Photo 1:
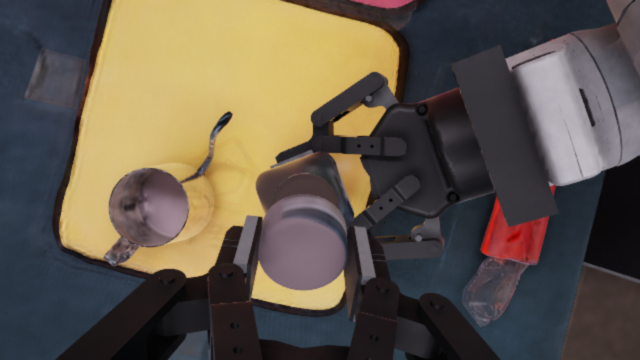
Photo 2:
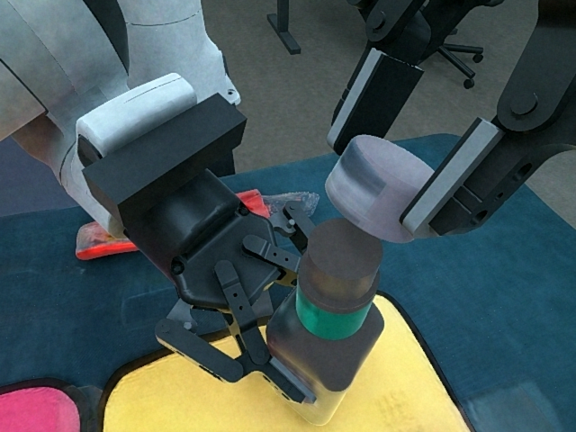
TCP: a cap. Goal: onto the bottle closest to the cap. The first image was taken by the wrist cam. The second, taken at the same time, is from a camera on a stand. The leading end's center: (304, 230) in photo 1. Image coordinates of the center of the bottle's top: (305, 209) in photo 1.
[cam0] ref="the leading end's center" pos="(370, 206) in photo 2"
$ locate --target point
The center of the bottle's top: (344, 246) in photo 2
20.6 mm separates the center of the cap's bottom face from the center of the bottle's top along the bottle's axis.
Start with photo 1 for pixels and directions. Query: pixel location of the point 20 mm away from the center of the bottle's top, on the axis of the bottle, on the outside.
(304, 213)

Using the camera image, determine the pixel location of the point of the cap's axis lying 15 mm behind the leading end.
(303, 249)

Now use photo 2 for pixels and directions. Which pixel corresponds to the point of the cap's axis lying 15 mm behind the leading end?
(392, 175)

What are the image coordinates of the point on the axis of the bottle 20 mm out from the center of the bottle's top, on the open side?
(353, 215)

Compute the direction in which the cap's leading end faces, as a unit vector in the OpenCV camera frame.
[-0.40, 0.74, 0.54]

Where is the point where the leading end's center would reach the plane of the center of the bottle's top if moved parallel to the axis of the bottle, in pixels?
(360, 238)

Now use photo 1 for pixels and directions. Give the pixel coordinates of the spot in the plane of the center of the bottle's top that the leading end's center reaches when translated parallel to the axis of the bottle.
(304, 225)

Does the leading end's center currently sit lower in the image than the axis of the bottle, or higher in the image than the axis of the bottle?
lower

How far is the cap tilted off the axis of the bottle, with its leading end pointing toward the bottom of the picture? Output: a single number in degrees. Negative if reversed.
-26

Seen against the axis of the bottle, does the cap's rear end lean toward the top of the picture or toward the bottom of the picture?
down
